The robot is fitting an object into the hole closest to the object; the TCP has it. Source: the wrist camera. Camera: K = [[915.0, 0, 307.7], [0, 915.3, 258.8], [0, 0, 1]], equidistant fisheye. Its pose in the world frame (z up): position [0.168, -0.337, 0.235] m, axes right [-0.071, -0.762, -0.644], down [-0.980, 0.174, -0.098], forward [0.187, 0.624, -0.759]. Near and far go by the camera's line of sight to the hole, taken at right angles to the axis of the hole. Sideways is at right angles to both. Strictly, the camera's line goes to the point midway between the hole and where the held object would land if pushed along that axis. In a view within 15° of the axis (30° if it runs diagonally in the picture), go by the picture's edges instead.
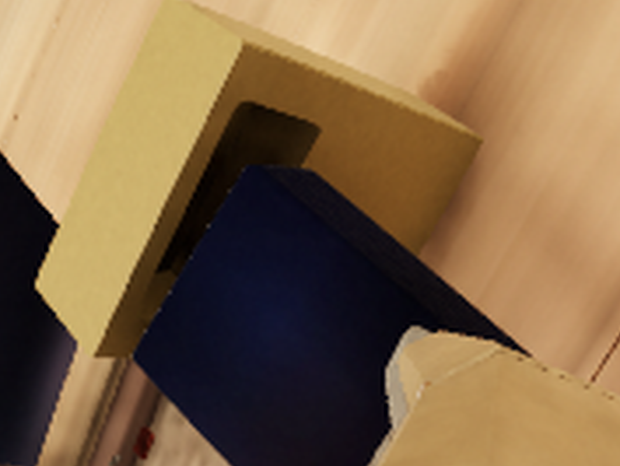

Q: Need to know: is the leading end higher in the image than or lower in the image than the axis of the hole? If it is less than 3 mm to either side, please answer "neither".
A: Lower
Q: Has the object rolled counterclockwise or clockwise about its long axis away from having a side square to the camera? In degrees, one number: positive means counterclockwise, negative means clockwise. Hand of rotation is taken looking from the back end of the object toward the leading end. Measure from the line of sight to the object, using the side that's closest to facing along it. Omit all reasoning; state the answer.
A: +26
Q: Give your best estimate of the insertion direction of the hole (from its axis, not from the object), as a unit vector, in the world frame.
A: [0.67, 0.74, 0.00]
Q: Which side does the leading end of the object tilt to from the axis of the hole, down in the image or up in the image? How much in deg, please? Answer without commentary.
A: Up, 1°
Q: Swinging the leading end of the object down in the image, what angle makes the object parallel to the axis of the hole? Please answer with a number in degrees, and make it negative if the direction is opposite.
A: +1
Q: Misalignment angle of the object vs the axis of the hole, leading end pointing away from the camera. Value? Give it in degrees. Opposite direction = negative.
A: -14
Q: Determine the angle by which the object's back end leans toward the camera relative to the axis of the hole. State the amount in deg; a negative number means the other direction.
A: -14
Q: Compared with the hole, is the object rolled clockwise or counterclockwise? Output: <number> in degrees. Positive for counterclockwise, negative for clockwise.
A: +1
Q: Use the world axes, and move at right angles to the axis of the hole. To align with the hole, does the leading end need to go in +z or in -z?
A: -z
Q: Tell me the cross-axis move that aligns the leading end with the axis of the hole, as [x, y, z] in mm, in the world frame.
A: [6.1, -5.5, -3.2]
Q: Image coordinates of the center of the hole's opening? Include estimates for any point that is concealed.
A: (228,221)
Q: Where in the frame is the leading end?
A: (216,260)
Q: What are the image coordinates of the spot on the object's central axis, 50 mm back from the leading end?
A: (367,405)
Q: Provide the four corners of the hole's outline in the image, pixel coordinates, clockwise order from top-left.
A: (240,98), (323,125), (219,325), (132,319)
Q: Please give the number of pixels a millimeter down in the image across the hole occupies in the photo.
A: 4.2
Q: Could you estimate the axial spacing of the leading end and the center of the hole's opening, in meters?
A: 0.0053 m
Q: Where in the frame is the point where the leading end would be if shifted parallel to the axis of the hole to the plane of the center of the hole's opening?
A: (204,249)
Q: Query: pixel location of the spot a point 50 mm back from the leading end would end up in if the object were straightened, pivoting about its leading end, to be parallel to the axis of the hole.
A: (353,389)
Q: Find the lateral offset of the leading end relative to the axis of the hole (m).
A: 0.0088 m
